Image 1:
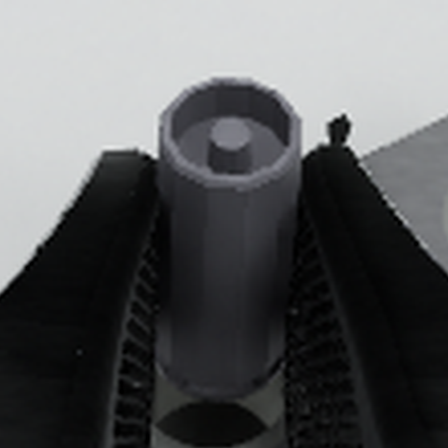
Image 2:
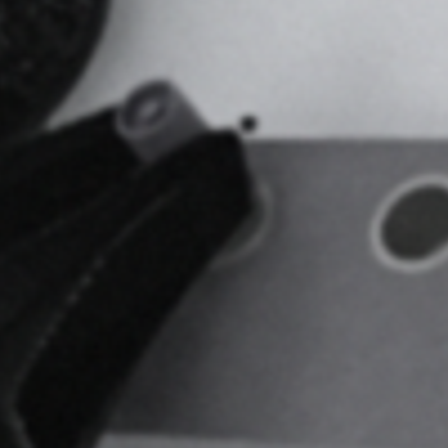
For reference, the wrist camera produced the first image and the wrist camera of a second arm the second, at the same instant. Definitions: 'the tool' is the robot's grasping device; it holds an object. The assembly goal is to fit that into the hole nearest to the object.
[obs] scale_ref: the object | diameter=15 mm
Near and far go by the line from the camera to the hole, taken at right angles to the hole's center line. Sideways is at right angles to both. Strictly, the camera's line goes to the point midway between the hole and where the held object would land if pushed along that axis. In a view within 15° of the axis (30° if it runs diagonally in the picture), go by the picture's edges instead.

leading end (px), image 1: (219, 341)
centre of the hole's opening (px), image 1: (213, 381)
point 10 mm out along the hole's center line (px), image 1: (214, 338)
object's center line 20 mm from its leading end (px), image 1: (225, 237)
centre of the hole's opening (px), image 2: (226, 220)
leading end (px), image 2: (225, 201)
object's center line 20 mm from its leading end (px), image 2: (183, 151)
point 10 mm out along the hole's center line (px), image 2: (205, 197)
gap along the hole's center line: 5.0 mm
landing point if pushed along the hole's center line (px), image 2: (236, 212)
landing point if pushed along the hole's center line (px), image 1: (218, 363)
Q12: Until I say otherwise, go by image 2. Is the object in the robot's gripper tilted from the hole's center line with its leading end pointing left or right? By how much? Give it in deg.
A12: 2° left
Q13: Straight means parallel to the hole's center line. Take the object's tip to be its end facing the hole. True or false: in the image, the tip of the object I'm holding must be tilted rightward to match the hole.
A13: True
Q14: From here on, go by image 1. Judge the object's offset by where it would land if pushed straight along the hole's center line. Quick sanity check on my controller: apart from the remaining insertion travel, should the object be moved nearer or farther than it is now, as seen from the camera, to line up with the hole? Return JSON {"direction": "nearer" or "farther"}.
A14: {"direction": "nearer"}
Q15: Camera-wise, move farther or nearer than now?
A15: Nearer
